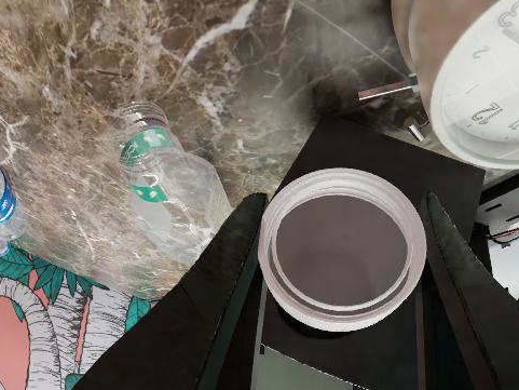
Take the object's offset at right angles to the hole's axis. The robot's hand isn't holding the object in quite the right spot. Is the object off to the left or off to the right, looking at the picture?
It's off to the right.

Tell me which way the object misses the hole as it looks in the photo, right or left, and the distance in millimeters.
Right, 3.3 millimeters

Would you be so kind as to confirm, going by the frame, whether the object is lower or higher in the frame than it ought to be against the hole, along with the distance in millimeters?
Lower, 4.3 mm

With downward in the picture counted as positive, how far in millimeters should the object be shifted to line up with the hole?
-4.3 mm

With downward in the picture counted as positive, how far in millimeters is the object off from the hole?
+4.3 mm
